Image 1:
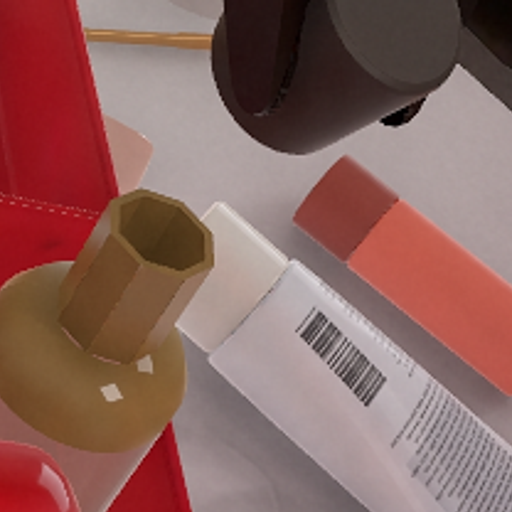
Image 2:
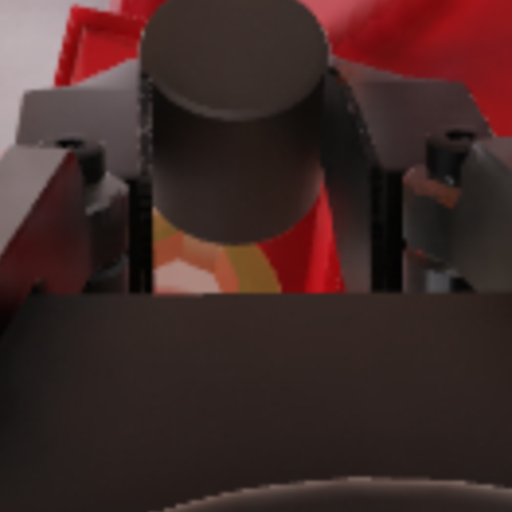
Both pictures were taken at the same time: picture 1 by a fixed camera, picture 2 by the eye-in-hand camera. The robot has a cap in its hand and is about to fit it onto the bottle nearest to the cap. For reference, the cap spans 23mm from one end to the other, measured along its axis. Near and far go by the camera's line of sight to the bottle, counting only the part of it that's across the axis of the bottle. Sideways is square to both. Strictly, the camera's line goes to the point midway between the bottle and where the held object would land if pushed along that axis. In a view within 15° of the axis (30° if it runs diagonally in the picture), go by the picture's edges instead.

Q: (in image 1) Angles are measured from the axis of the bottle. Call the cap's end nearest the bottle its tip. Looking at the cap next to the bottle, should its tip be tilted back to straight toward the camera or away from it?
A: Its tip should be tilted back toward the camera.
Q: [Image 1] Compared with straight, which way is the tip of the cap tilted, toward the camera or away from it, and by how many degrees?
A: Away from the camera, 16.0°
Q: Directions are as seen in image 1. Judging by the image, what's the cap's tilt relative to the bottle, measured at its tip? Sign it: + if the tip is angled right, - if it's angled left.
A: -18.9°
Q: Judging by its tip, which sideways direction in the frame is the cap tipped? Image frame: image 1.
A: Left
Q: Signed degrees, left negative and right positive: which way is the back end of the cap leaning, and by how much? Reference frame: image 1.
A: +18.9°
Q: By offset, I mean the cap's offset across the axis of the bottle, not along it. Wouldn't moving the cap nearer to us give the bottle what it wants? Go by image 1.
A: No
